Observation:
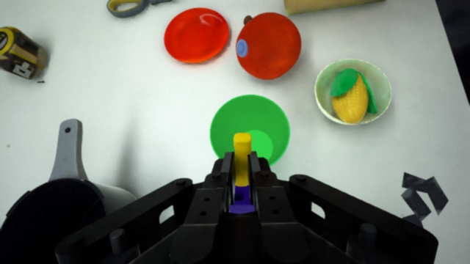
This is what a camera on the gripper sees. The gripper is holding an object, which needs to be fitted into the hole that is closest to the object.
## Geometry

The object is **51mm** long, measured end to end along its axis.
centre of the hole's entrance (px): [236, 195]
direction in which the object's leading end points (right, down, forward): [0.01, 0.75, 0.66]
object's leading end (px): [241, 182]
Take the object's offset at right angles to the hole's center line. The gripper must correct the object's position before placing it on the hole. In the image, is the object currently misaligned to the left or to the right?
To the right
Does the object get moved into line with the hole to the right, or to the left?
left
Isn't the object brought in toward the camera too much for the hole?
Yes
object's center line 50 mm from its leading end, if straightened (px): [242, 139]
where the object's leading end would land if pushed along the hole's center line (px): [241, 197]
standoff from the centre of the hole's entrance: 23 mm
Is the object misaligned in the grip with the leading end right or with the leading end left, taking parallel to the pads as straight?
left
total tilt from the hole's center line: 1 deg
